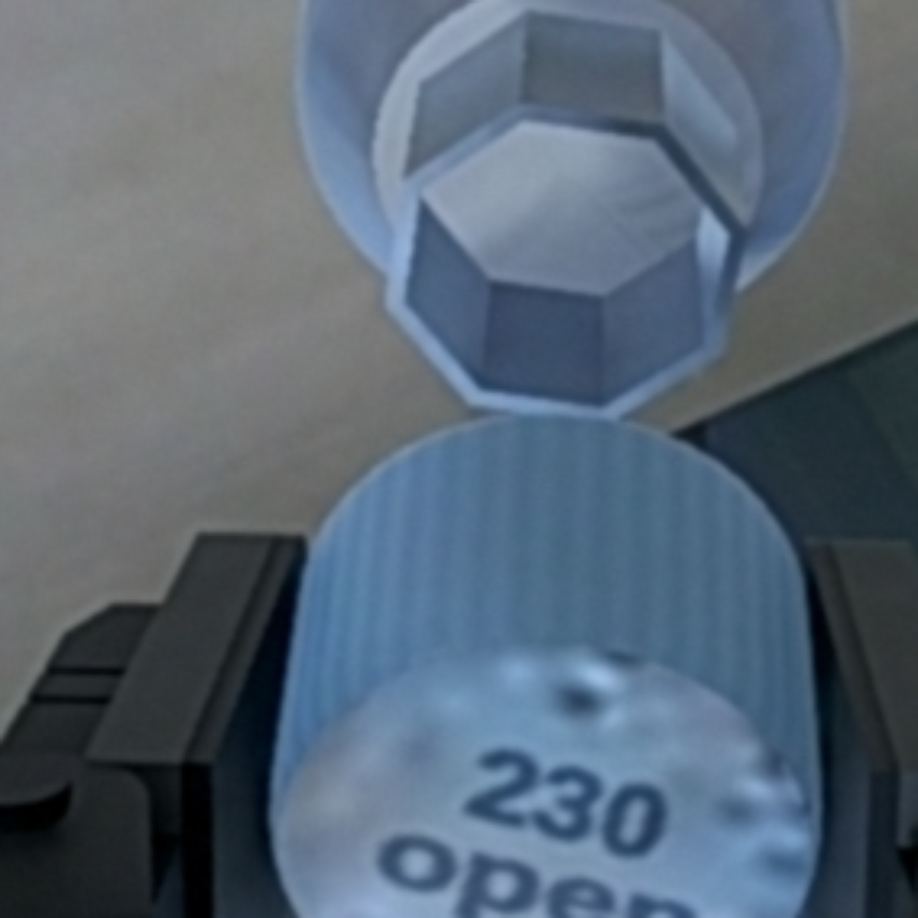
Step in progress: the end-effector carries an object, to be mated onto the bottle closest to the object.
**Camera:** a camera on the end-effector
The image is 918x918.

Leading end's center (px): (553,618)
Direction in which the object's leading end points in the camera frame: [0.01, -0.46, 0.89]
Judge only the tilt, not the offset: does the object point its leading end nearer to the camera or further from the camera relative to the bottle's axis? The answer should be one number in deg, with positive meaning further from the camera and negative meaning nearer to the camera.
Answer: -1
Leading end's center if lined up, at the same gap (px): (556,497)
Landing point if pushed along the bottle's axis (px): (561,376)
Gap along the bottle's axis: 0.0313 m
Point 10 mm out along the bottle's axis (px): (562,334)
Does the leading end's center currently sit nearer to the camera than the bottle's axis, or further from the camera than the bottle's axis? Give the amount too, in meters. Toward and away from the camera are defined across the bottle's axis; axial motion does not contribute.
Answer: 0.0096 m further
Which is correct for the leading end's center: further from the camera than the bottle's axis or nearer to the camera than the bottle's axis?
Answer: Further
